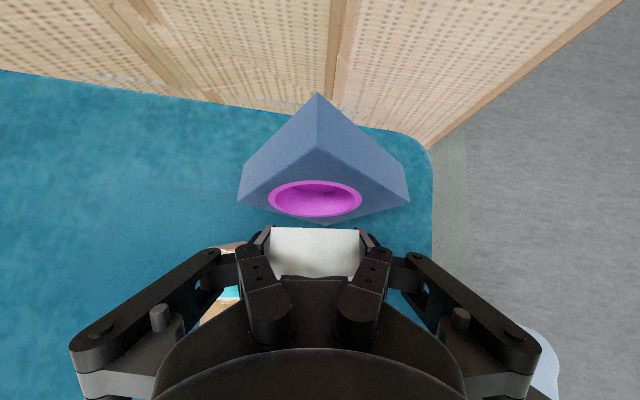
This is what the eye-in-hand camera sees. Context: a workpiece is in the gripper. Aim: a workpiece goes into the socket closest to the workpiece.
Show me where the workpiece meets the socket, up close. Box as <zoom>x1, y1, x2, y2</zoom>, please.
<zoom>220, 160, 390, 330</zoom>
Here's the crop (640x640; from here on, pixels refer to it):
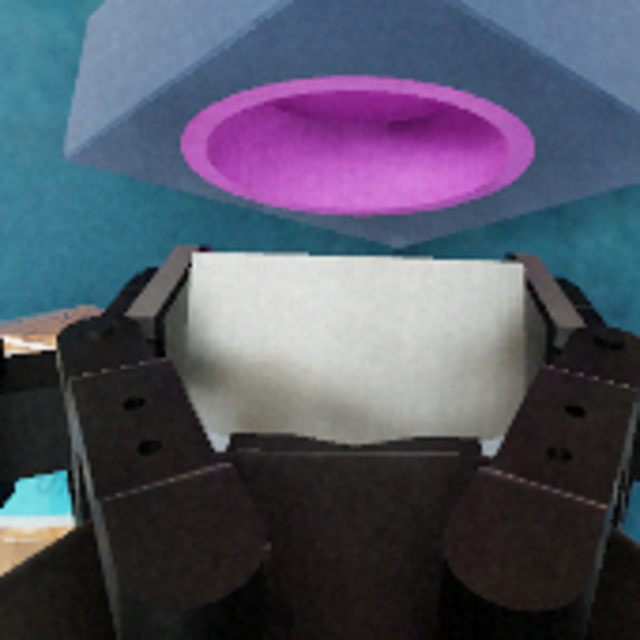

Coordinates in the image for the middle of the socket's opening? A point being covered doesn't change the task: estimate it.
(358, 161)

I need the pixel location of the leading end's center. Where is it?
(359, 259)

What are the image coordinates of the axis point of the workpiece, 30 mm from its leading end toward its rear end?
(354, 415)

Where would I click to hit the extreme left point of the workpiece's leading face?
(196, 254)

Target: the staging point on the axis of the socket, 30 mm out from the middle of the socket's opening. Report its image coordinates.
(356, 298)

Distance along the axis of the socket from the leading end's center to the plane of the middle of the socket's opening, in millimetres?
23 mm

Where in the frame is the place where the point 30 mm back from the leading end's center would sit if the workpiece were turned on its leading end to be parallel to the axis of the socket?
(357, 418)

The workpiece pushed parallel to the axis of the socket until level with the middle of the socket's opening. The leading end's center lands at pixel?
(360, 154)

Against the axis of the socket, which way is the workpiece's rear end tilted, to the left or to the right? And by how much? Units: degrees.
left, 1°

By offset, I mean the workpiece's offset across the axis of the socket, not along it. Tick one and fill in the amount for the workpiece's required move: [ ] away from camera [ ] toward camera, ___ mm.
Away from camera, 4 mm

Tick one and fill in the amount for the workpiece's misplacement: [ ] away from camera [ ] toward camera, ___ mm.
Toward camera, 4 mm

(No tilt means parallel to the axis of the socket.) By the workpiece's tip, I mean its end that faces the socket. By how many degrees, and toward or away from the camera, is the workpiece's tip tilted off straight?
14 degrees, toward the camera.

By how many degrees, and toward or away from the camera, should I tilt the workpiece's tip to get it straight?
14 degrees, away from the camera.
